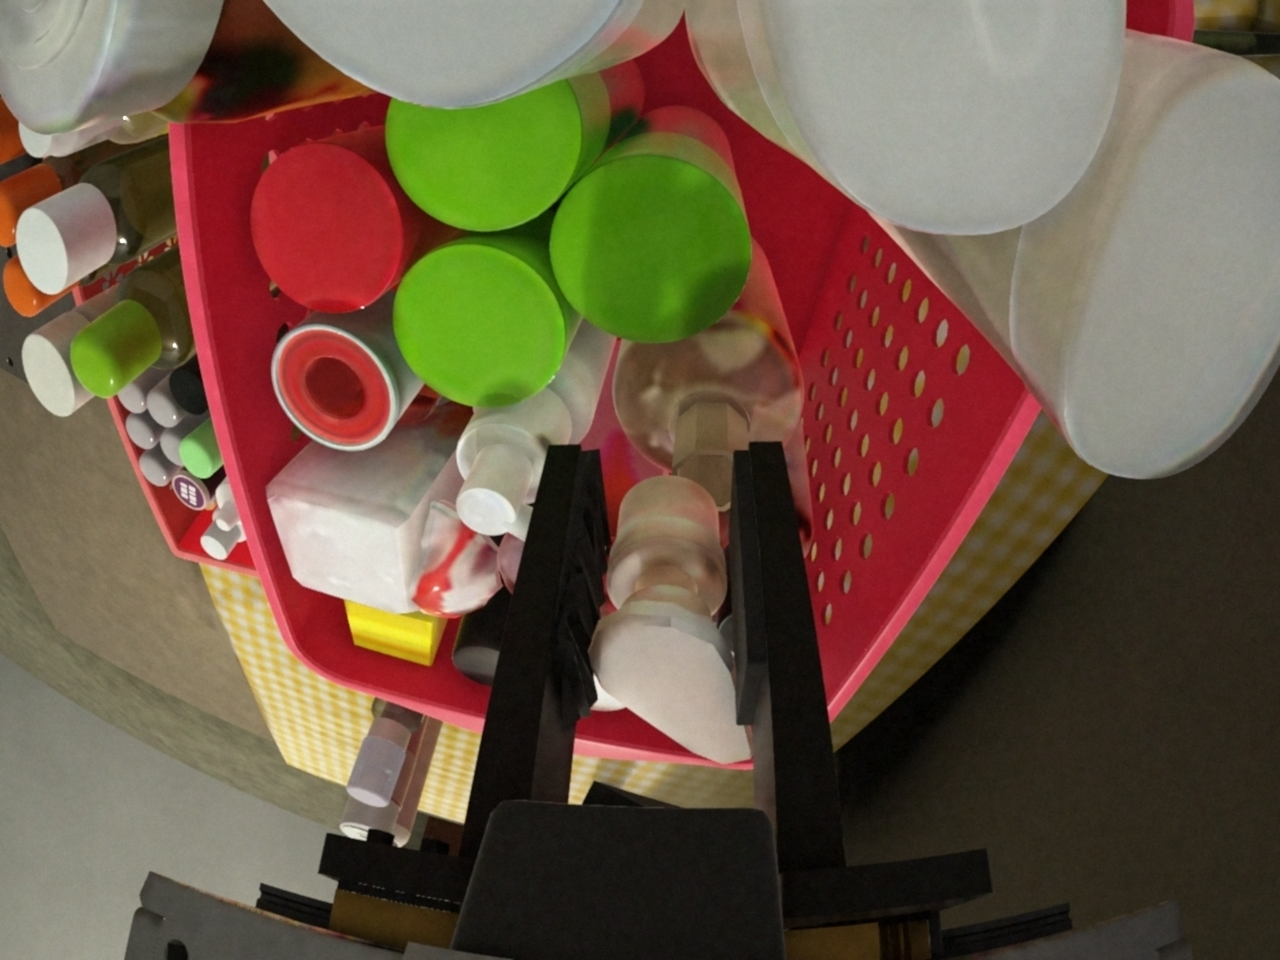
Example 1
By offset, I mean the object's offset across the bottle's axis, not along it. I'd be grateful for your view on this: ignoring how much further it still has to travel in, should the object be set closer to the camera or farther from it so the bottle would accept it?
closer
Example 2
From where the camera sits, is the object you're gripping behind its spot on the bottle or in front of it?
Behind
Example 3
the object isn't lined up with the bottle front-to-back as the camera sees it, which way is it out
back, away from the camera
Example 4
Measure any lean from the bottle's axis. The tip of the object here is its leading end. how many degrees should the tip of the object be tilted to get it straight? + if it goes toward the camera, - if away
+8°
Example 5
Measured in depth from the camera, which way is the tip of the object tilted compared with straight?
Away from the camera
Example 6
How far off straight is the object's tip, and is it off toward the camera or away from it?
8°, away from the camera
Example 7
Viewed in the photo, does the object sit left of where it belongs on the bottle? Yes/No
Yes
